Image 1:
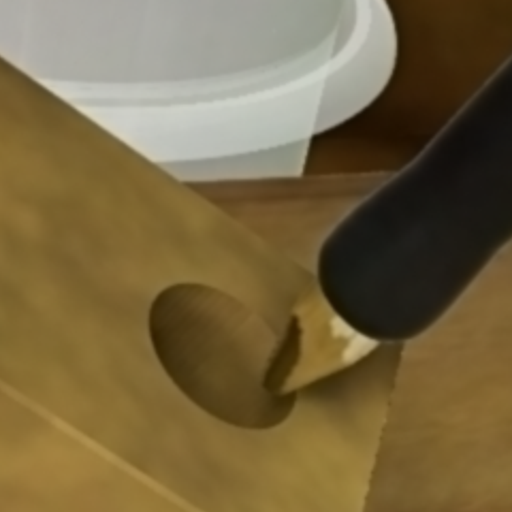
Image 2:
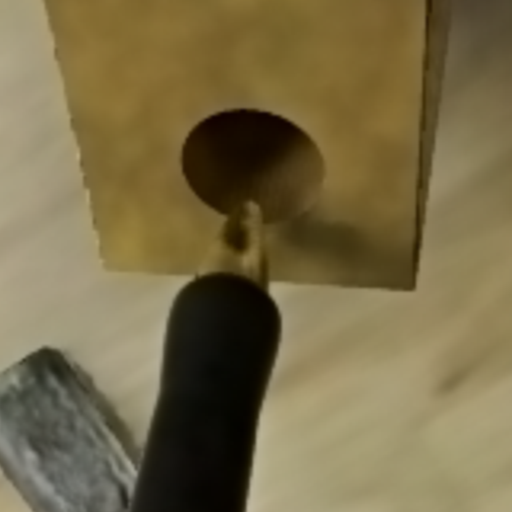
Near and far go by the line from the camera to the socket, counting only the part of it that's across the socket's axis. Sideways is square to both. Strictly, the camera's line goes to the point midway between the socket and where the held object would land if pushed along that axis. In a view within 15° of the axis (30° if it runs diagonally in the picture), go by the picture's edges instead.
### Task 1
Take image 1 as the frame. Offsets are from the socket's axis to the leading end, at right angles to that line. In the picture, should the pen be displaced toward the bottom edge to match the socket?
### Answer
No

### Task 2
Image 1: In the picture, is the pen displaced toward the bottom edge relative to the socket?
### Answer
Yes

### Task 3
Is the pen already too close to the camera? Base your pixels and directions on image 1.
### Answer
No
